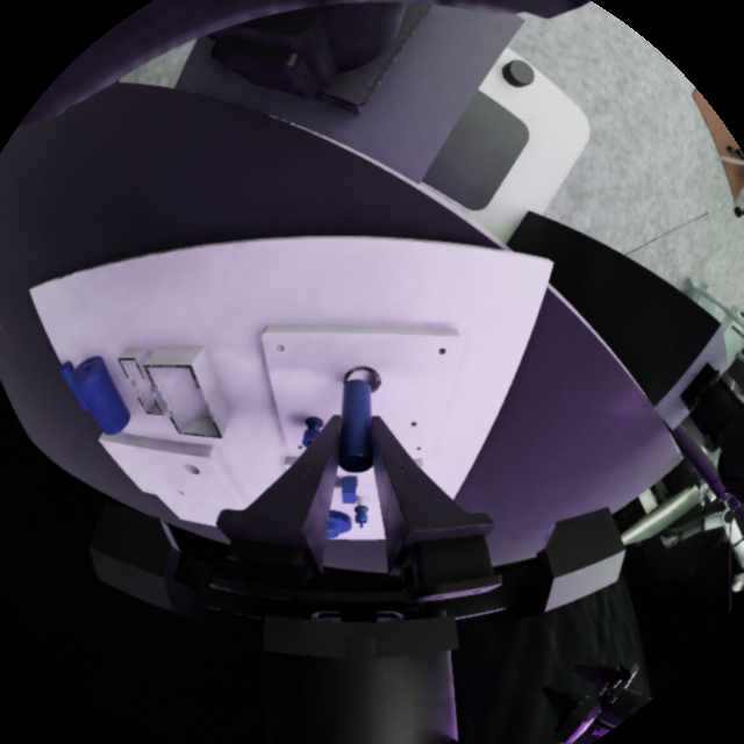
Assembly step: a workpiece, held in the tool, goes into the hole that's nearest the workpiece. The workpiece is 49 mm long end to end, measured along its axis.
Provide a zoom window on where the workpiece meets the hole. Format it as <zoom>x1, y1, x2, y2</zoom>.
<zoom>290, 340, 430, 480</zoom>
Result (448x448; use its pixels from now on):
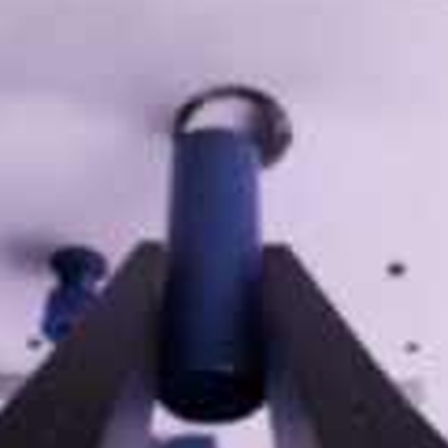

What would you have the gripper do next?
Move the workpiece 3.1 mm to the right and 3.5 mm away from the viewer. Then guide it straight in.
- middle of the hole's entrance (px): [231, 133]
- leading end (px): [214, 158]
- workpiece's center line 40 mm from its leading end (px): [211, 346]
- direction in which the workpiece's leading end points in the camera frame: [-0.03, -0.64, 0.77]
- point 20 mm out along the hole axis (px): [231, 210]
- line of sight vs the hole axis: 40.8 deg
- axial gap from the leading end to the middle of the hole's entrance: 10.7 mm
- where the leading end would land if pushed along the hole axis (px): [215, 119]
